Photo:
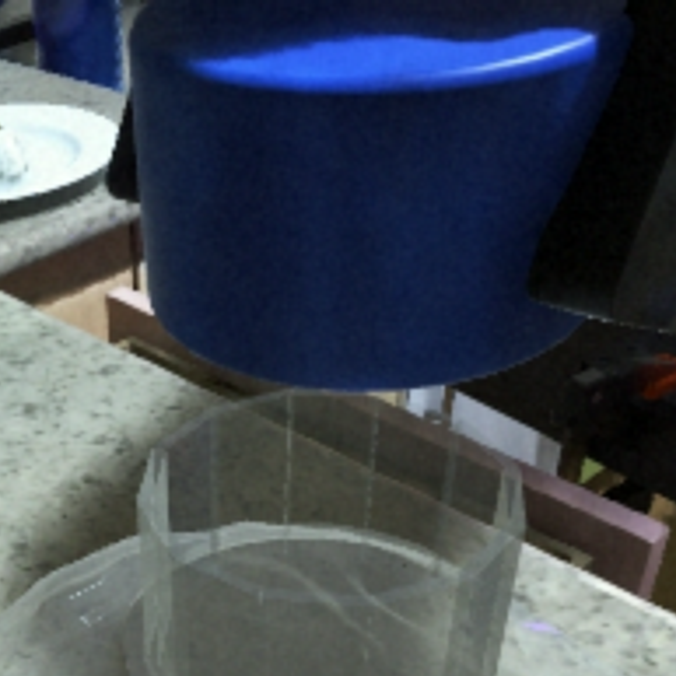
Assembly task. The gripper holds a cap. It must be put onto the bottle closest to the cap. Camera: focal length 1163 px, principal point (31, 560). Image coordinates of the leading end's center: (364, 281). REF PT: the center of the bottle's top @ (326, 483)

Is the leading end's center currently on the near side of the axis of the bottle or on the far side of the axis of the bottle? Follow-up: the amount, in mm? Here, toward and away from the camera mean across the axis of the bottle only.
Far side, 14 mm
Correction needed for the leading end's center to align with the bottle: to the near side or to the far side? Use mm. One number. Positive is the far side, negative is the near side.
-14
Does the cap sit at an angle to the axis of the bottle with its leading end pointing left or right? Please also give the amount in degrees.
Right, 1.7°
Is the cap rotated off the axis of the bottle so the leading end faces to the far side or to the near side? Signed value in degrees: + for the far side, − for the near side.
2.0
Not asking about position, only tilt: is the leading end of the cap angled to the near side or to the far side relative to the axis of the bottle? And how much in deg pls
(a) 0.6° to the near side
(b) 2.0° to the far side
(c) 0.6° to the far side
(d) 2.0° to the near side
b
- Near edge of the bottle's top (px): (315, 606)
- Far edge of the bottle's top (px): (334, 386)
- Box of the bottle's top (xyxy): [140, 388, 524, 604]
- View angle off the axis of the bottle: 55.0°
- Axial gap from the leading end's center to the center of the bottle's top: 15 mm
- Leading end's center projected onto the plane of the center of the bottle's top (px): (354, 410)
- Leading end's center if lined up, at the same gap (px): (335, 348)
